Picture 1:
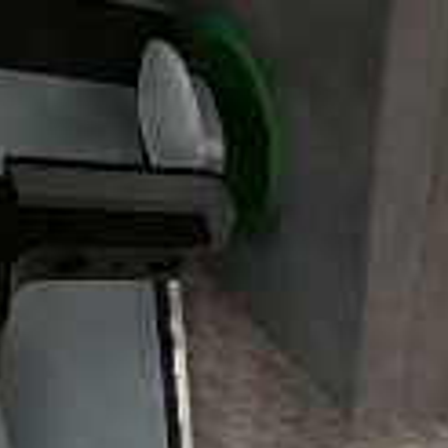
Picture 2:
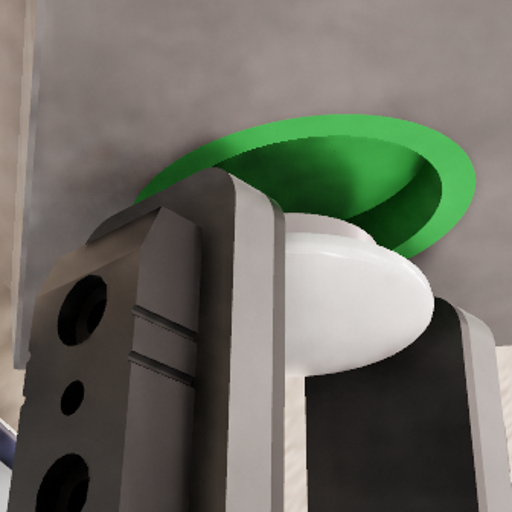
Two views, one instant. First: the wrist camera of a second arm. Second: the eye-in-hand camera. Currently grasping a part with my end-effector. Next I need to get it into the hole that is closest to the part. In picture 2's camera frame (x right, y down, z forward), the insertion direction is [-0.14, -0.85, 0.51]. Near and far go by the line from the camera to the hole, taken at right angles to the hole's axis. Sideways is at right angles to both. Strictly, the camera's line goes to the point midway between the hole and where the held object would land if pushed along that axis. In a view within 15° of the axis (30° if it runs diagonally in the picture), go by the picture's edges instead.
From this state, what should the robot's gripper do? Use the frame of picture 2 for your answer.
Tilt the part's back end 7 deg right and 3 deg away from the camera, pivoting on its leading end. Shift the part 2 mm right and 1 mm towards the camera. Then guide it straight in.
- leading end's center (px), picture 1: (205, 133)
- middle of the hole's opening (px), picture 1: (230, 128)
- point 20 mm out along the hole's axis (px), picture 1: (128, 122)
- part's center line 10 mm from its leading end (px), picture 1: (152, 126)
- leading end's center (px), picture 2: (290, 259)
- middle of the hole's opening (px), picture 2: (302, 215)
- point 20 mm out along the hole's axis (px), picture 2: (333, 387)
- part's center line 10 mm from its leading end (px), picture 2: (292, 344)
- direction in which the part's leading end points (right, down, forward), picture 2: [-0.01, -0.84, 0.55]
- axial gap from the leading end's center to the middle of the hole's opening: 4 mm
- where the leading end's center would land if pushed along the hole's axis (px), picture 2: (284, 224)
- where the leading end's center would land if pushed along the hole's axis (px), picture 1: (226, 134)
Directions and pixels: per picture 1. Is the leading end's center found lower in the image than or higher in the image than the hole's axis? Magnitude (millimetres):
1 mm lower
